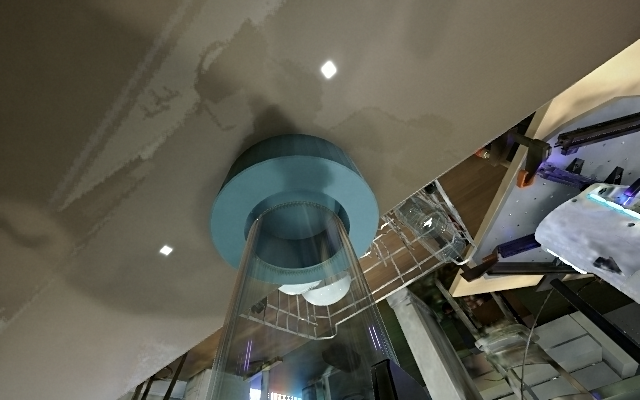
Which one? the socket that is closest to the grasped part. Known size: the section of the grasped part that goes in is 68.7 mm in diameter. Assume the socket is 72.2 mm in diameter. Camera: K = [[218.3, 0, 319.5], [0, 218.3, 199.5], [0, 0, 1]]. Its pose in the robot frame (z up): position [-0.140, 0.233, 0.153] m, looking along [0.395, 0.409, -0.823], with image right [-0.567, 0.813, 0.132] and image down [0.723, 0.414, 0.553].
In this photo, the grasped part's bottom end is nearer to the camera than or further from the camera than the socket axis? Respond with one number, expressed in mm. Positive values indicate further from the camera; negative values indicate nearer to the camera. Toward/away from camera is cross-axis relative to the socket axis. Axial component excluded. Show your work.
Leading end at (298, 240), socket at (298, 233)
Gap along the axis ≈ 2.9 mm
Pushed straight in, it lands at (297, 237)
Its miss has a component of 3.1 px further from the camera
Scale that way ≈ 1.07 px/mm
Offset = 3.1 / 1.07 = 2.9 mm
Answer: 2.9
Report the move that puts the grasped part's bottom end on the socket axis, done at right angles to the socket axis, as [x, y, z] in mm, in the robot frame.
[-2.8, -1.1, 0.0]
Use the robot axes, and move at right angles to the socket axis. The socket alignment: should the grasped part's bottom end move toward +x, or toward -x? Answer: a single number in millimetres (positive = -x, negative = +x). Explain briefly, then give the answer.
Move to the right ≈ 0.7 mm, along [-0.57, 0.82, 0.00]
Move further from the camera ≈ -2.9 mm, along [0.82, 0.57, 0.00]
x: 0.7 × -0.57 + -2.9 × 0.82 = -2.8 mm
Answer: 2.8
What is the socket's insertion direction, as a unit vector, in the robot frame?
[0.00, 0.00, -1.00]
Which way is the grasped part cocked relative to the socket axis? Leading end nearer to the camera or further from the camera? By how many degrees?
0°
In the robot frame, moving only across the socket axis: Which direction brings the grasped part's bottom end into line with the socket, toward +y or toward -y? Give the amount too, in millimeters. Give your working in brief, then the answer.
Move to the right ≈ 0.7 mm, along [-0.57, 0.82, 0.00]
Move further from the camera ≈ -2.9 mm, along [0.82, 0.57, 0.00]
y: 0.7 × 0.82 + -2.9 × 0.57 = -1.1 mm
Answer: -y, 1.1 mm
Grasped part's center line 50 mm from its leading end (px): (302, 310)
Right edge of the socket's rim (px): (349, 229)
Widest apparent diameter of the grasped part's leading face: 97 px
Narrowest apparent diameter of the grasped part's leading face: 71 px
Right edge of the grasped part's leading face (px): (344, 235)
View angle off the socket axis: 42°
